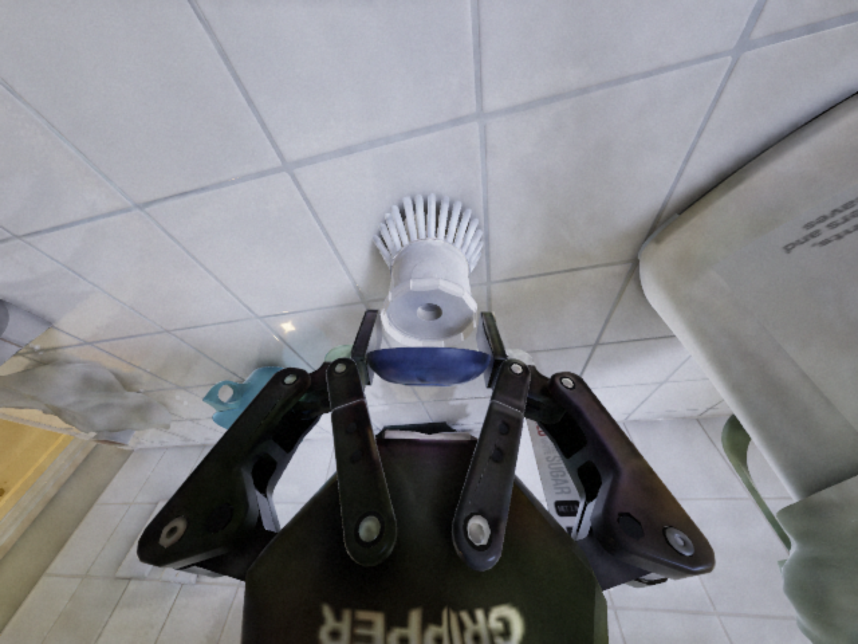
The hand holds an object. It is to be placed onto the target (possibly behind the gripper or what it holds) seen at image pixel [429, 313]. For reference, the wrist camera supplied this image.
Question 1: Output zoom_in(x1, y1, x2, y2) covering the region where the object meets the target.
zoom_in(330, 220, 570, 460)
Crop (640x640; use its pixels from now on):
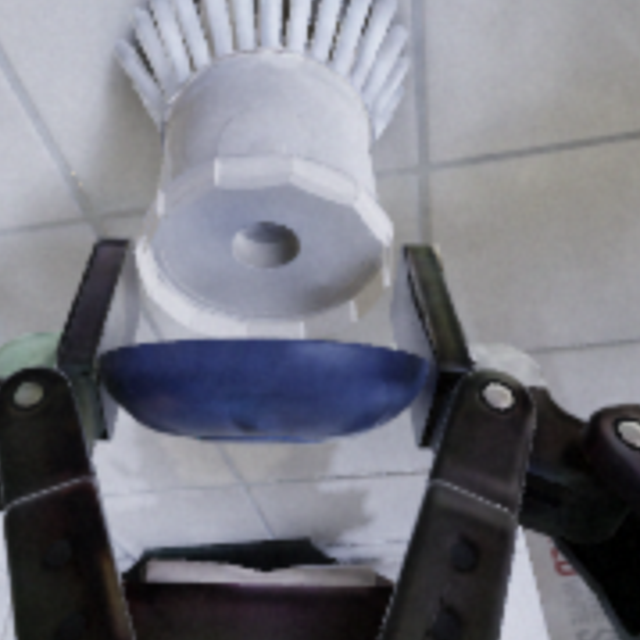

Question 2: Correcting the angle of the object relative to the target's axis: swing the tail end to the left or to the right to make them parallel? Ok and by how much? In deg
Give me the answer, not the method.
0 degrees

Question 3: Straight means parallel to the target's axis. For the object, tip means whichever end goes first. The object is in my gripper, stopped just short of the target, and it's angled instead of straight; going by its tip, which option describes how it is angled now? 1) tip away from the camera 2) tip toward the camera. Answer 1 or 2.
2

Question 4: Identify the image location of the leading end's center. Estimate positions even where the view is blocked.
(262, 361)

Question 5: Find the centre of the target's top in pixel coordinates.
(265, 248)

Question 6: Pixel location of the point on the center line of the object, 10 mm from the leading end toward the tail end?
(262, 417)

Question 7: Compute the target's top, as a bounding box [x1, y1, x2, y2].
[141, 152, 387, 321]

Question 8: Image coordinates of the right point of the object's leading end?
(424, 363)

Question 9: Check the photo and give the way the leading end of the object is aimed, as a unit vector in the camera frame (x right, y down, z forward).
[0.01, -0.97, 0.26]

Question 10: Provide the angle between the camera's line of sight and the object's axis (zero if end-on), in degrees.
83 degrees

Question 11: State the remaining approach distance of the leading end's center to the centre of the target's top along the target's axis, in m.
0.0280 m

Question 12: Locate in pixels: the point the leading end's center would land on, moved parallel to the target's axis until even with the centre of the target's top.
(264, 249)

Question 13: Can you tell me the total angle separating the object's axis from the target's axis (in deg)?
26 degrees
